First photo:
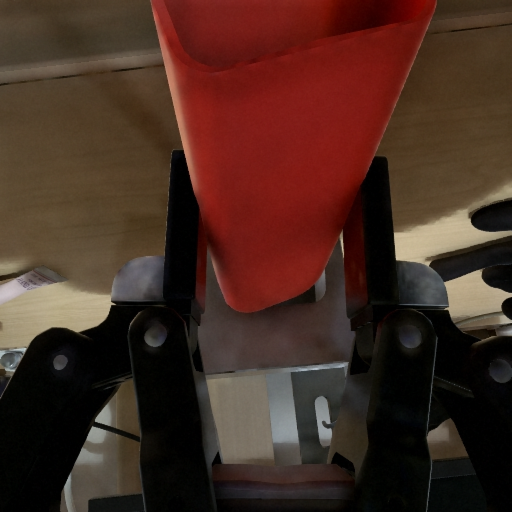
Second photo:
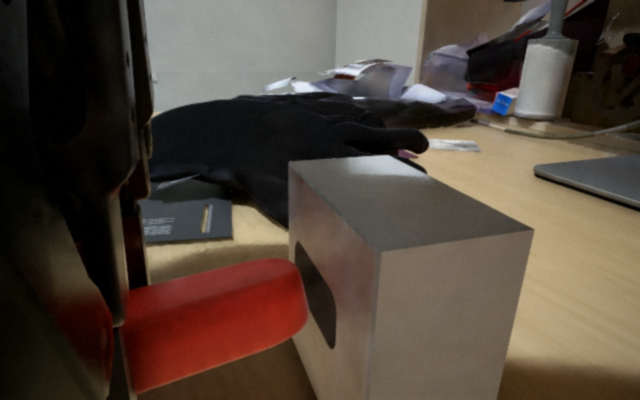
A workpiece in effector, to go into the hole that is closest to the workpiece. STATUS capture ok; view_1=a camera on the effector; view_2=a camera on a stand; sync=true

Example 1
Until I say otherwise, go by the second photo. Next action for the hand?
Swing the workpiece's back end 7° up in the image and 7° towards the camera, pivoting on its leading end. Roll it 17° clockwise, as seen from its back end. Shift the workpiece 1 mm down in the image and 4 mm away from the camera. Then slide it straight in.
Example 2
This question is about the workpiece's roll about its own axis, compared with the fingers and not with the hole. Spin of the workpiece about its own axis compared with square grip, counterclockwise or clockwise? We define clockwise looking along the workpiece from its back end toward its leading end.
Counterclockwise
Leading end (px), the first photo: (269, 288)
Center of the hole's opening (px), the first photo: (274, 282)
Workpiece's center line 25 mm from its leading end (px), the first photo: (272, 257)
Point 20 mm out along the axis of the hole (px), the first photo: (276, 267)
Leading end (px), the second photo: (301, 286)
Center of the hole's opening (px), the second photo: (312, 288)
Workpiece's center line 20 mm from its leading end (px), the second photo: (232, 306)
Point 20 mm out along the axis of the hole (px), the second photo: (245, 300)
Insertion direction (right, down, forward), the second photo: [0.95, -0.09, 0.31]
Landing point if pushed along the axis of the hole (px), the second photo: (315, 284)
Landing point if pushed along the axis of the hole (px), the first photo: (269, 291)
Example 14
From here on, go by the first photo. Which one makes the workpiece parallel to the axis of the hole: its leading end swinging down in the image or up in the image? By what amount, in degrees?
9° up
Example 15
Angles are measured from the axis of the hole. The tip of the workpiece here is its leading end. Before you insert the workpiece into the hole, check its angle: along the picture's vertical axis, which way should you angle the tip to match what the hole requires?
Up
